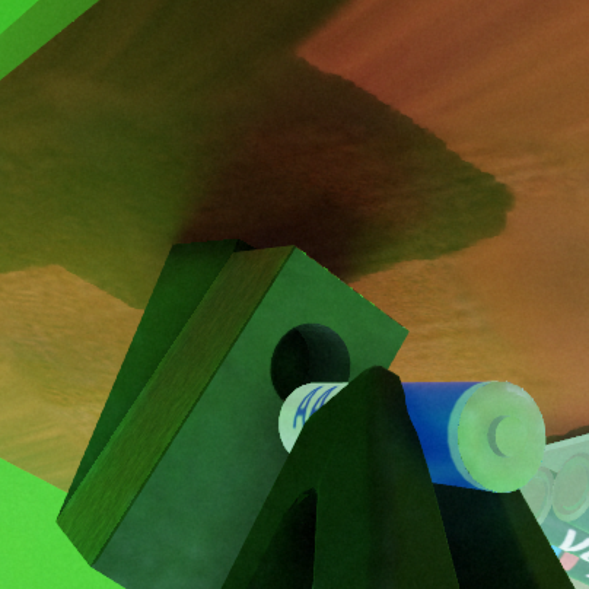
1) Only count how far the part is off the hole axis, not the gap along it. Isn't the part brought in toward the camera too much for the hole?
Yes
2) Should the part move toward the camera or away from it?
away
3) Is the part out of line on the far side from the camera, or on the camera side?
On the camera side, 3.6 mm.
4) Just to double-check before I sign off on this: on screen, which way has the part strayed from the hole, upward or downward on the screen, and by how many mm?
Downward, 7.3 mm
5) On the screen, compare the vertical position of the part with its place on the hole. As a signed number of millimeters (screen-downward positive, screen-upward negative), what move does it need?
-7.3 mm
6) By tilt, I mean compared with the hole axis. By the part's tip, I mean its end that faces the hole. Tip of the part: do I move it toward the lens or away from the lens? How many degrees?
Away from the lens, 2°
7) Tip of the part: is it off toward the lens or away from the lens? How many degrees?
Toward the lens, 2°
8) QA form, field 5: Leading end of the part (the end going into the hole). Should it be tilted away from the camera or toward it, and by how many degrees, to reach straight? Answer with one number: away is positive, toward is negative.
2°
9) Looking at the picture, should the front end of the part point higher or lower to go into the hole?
higher
